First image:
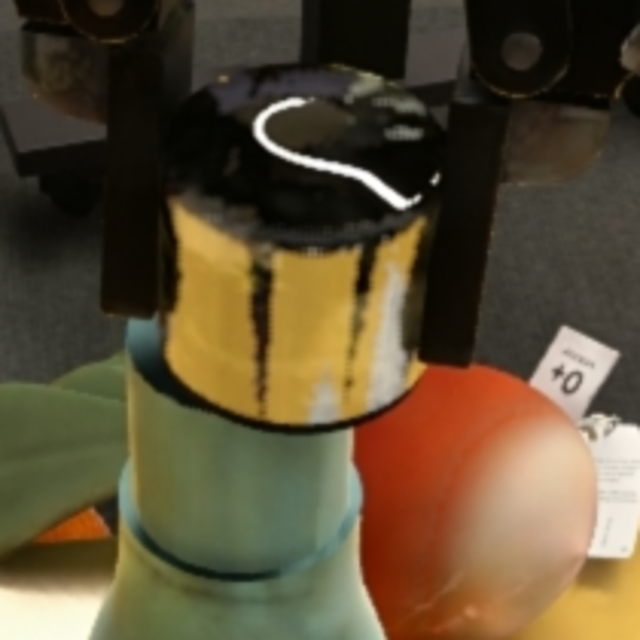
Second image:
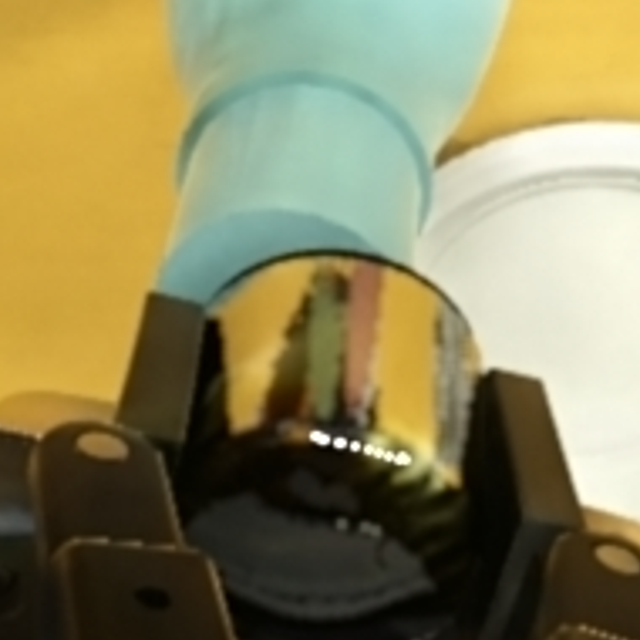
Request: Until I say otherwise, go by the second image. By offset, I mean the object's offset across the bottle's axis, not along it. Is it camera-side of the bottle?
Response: No.
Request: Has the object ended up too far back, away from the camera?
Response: Yes
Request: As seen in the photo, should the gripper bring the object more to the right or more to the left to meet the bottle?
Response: It should bring it more to the left.
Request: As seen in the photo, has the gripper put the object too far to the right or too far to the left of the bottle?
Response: It has put it too far to the right.
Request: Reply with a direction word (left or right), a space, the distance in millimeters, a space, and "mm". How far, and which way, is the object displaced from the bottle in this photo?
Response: right 7.4 mm
